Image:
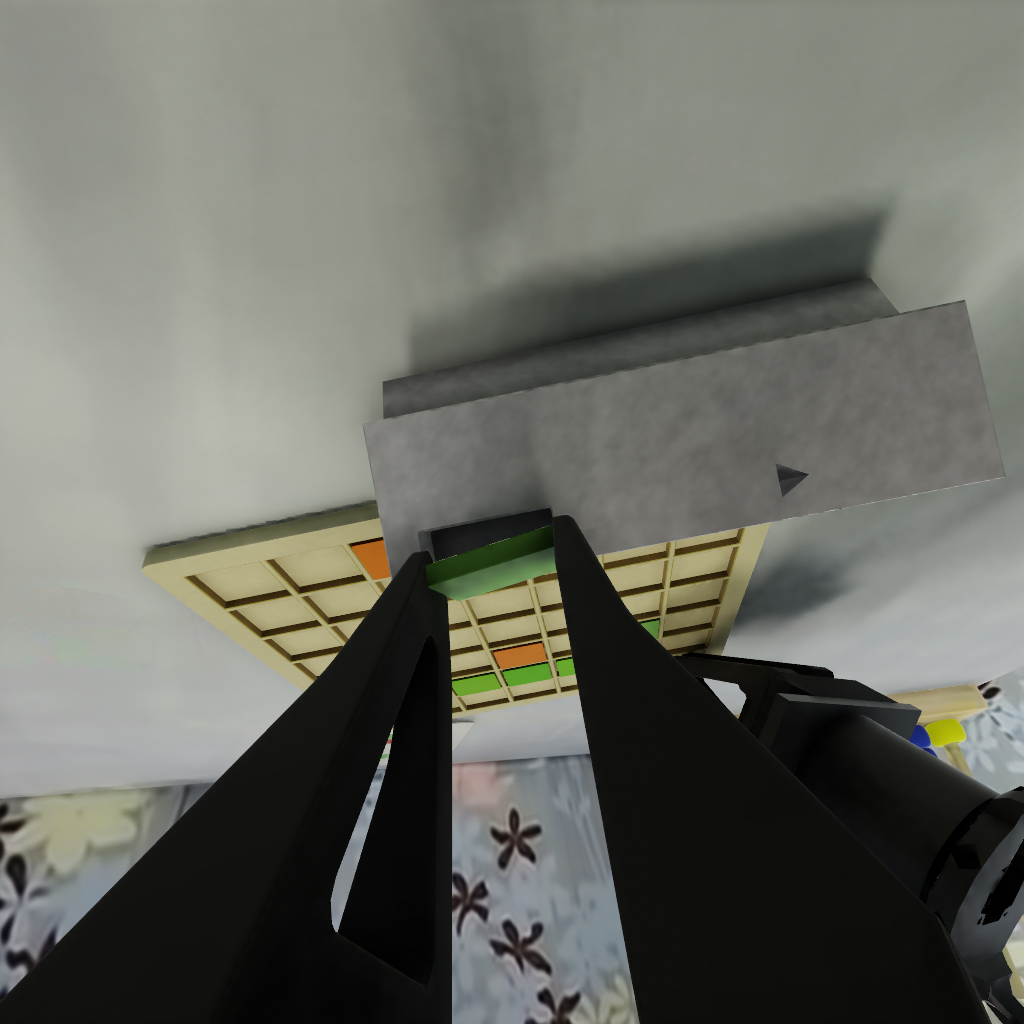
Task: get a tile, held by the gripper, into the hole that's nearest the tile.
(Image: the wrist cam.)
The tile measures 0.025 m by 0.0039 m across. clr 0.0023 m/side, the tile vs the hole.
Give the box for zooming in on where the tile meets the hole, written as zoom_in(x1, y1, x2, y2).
zoom_in(340, 440, 660, 760)
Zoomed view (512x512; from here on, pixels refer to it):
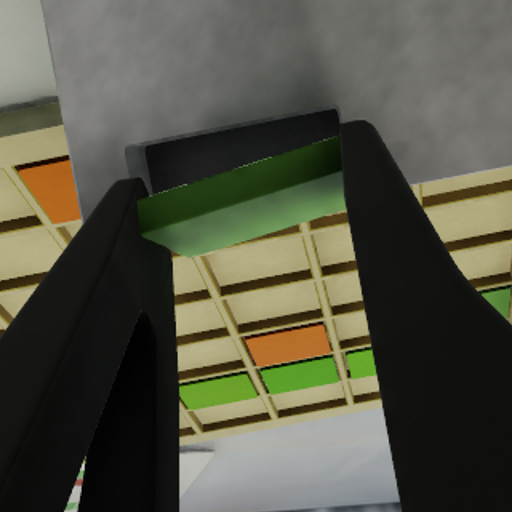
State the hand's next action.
Tilt the tile's back end 5° right and 12° down in the image, pivoting on its leading end. Roll it 7° clockwise, as seen from its back end. Shift the tile 5.2 mm left and 8.1 mm up in the image. Then slide it straight in.
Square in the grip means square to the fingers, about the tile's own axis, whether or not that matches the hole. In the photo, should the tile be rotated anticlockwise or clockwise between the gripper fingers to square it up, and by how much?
It should be rotated 9° clockwise between the fingers.
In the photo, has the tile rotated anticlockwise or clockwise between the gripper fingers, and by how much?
It has rotated 9° anticlockwise between the fingers.
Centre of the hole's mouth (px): (236, 155)
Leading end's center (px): (274, 216)
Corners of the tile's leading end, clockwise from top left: (180, 231), (360, 174), (369, 202), (188, 259)
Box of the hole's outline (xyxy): [123, 103, 350, 207]
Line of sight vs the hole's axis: 5°
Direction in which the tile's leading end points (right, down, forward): [0.14, 0.24, 0.96]
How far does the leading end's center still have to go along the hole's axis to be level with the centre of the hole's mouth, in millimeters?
Hard to tell when looking along the axis: probably 0 to 13 mm. A look from the side would help.
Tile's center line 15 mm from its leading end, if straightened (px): (267, 226)
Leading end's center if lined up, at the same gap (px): (235, 155)
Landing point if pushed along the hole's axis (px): (274, 215)
